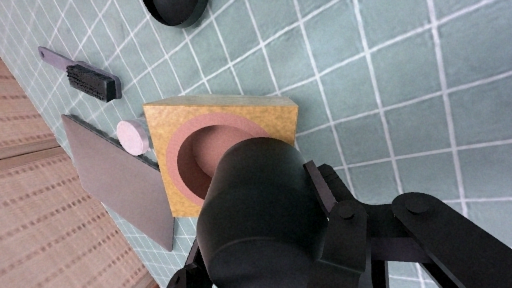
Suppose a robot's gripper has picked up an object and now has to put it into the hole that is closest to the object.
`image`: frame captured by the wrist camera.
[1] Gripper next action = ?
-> Move the object 32.1 mm left and 1.0 mm toward the camera. Then push it straight in.
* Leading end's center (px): (262, 181)
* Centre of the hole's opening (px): (224, 169)
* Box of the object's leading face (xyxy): [215, 137, 309, 215]
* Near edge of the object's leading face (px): (272, 137)
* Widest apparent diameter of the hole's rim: 95 px
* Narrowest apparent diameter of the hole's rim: 79 px
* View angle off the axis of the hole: 34.9 degrees
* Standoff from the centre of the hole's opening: 5.3 mm
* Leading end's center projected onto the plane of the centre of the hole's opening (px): (262, 177)
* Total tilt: 0.8 degrees
